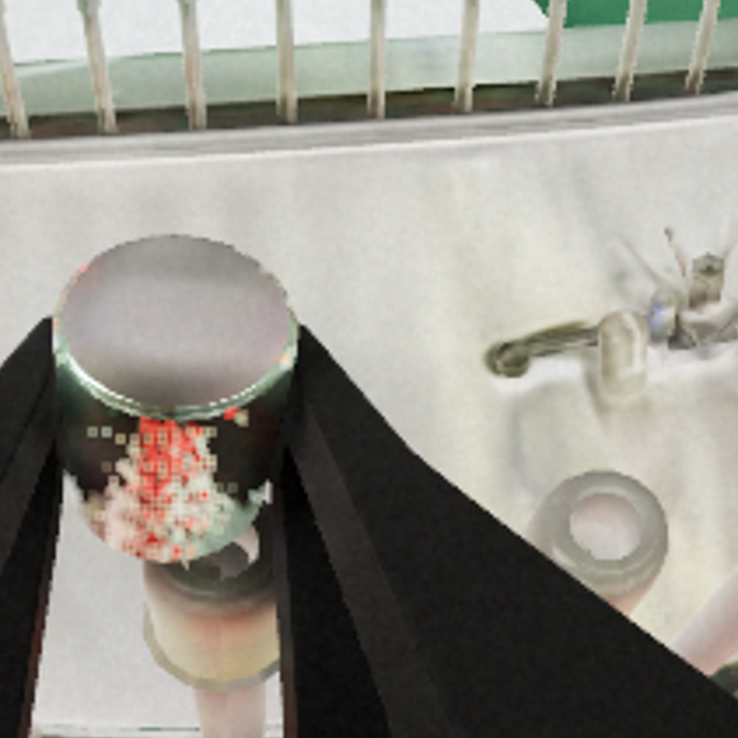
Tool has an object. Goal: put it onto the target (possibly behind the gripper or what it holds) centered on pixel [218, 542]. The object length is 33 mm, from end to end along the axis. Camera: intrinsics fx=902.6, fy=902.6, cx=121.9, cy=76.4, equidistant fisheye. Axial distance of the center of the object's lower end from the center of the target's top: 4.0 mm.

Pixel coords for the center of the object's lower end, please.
(167, 474)
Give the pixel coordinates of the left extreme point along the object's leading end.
(67, 479)
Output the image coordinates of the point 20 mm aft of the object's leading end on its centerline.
(172, 384)
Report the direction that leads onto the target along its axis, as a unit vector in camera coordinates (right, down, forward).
[0.12, 0.82, 0.56]
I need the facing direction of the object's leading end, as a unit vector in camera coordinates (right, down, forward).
[0.01, 0.83, 0.56]
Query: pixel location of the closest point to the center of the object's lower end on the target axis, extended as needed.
(216, 528)
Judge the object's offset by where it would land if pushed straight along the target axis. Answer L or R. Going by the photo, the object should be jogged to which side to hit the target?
R
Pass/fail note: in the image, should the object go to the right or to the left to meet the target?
To the right
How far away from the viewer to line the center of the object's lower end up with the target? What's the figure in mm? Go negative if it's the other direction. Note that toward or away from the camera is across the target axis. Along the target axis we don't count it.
-9.0
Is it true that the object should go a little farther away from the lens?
No
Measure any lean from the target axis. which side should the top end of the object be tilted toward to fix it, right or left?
left
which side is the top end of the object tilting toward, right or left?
right
